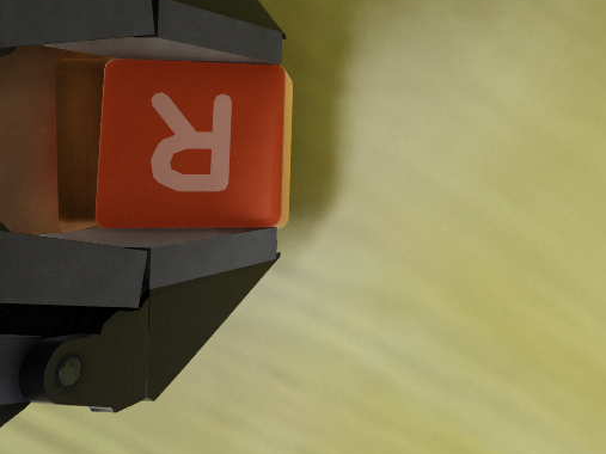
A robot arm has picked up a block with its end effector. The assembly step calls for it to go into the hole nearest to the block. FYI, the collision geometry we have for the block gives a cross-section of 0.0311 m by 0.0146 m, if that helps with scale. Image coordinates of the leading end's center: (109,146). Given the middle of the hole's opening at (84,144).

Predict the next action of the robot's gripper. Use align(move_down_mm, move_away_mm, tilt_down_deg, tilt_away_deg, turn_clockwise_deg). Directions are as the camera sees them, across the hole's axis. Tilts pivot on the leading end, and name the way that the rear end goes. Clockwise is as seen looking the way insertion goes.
align(-0.3, 3.3, 1, -15, -13)
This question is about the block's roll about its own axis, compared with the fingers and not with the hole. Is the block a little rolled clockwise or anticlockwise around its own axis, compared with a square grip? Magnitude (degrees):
7 deg clockwise
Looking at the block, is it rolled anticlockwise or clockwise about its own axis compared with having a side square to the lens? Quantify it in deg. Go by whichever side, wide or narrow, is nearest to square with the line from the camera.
7 deg clockwise
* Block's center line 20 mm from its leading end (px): (225,147)
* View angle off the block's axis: 73 deg
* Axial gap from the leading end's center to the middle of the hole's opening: 6.8 mm
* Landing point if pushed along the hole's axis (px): (73,145)
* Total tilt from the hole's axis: 15 deg
